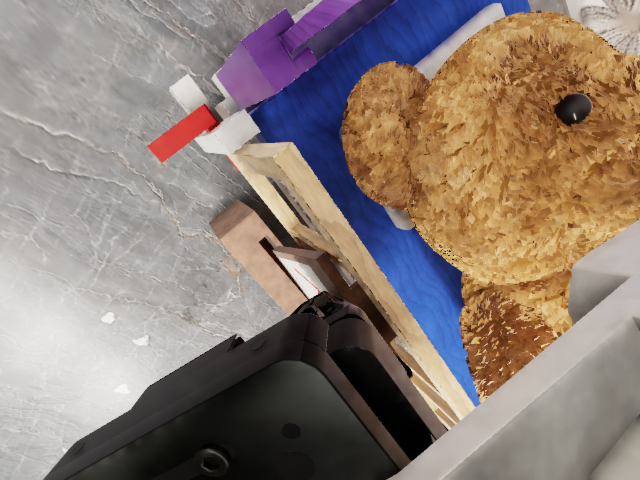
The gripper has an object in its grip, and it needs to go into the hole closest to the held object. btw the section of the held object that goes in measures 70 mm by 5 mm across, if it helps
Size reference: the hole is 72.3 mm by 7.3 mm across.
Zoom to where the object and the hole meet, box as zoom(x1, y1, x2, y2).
zoom(190, 190, 380, 380)
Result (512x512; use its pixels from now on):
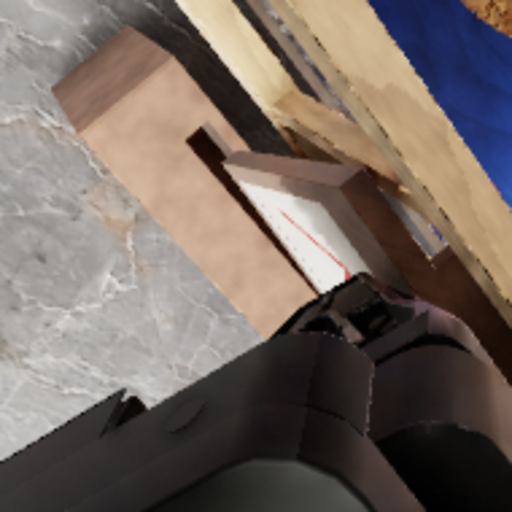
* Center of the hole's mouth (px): (283, 234)
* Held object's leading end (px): (317, 273)
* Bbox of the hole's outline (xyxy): [184, 120, 371, 335]
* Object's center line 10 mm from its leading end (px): (331, 280)
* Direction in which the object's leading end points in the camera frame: [-0.33, -0.02, 0.94]
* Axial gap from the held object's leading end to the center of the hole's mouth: 21.0 mm
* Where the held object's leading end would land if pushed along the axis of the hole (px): (288, 244)
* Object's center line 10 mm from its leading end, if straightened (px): (333, 288)
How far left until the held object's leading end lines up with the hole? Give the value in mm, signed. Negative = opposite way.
1.3
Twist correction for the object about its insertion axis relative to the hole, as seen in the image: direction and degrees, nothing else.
counterclockwise 4°
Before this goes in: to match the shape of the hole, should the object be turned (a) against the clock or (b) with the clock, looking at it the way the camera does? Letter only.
a
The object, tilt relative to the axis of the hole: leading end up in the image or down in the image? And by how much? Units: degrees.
Down, 12 degrees
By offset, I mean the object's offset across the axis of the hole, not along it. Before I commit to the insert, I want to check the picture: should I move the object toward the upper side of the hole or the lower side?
Move it toward the upper side in the picture.
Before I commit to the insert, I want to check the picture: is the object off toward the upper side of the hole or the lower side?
It's off toward the lower side in the picture.
